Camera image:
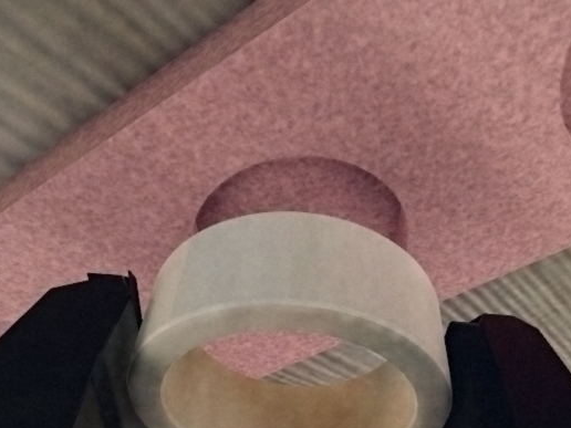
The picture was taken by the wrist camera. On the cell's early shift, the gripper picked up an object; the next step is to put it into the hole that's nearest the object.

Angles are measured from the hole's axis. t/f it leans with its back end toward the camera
true
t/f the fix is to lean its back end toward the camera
false
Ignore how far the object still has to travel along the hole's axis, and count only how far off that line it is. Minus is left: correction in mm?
2 mm
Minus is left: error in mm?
-2 mm
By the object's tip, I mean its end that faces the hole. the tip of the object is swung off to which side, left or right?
right
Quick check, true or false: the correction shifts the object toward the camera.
False
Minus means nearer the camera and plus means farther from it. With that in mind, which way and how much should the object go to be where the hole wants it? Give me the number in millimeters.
+17 mm
